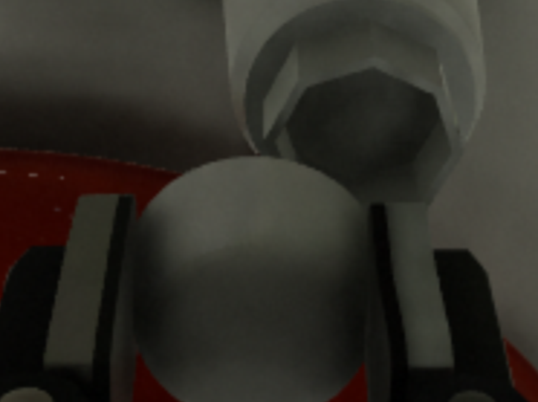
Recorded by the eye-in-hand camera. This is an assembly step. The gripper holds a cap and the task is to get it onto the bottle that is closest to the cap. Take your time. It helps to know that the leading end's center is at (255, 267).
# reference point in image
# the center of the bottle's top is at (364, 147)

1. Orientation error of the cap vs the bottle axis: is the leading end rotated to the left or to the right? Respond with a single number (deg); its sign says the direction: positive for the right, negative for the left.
0
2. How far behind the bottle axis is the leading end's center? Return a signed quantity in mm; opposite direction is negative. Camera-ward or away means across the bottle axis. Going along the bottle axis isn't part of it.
8.8
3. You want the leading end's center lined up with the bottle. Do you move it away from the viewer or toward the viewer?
Toward
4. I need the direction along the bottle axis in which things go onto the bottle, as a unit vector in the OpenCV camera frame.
[-0.05, -0.56, 0.83]
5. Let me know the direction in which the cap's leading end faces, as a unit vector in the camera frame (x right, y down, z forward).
[-0.05, -0.54, 0.84]
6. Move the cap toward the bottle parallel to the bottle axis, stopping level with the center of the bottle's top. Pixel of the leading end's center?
(256, 207)
